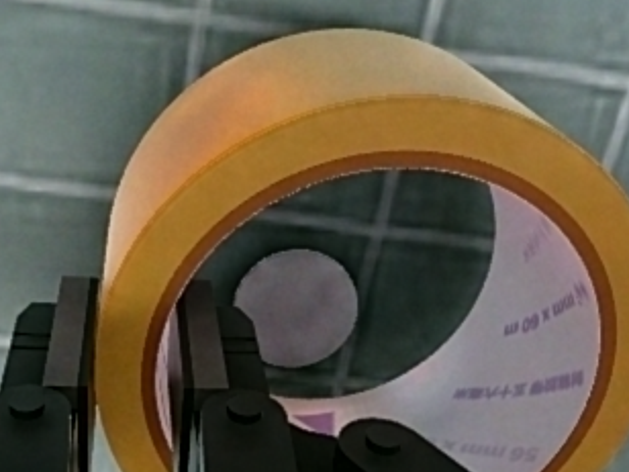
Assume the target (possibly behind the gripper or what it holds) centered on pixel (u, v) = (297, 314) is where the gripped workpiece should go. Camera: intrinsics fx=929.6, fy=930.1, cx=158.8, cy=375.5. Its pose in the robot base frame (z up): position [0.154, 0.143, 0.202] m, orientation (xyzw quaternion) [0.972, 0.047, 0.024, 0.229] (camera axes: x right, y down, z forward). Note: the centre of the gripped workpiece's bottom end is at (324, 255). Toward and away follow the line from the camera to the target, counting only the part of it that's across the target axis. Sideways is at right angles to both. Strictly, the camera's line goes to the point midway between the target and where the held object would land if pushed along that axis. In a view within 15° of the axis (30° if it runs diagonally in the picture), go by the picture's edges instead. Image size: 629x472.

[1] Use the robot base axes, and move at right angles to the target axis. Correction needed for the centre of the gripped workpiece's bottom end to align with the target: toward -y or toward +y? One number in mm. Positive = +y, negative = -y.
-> -15.7
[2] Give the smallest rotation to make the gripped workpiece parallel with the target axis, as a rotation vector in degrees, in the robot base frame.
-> [-4, 1, 0]
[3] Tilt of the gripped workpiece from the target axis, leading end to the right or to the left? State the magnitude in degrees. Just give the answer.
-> Right, 3°
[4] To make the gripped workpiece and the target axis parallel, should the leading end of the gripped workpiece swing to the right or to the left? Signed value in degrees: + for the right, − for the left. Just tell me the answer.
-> -3
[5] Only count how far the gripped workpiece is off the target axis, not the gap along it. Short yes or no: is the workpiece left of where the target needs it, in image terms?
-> No
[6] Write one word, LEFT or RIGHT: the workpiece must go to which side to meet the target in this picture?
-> LEFT
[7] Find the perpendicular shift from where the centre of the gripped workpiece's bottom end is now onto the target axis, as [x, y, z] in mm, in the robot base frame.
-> [-2.9, -15.7, 0.0]
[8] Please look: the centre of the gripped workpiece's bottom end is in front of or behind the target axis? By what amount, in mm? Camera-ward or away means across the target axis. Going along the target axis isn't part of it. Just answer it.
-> In front, 11.6 mm
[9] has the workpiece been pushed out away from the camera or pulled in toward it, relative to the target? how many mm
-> pulled in toward the camera, 11.6 mm
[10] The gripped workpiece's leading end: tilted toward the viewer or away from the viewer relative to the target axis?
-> Toward
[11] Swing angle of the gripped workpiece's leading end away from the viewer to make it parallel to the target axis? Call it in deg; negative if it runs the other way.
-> 3
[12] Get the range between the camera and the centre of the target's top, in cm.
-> 21.5 cm
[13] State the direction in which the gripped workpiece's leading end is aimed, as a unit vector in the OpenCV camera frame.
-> [0.00, -0.50, 0.86]
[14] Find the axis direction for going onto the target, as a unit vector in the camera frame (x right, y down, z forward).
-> [-0.02, -0.45, 0.89]
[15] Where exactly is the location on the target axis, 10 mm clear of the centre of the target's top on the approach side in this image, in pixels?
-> (304, 332)
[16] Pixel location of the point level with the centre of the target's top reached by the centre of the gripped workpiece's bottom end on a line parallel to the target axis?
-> (321, 250)
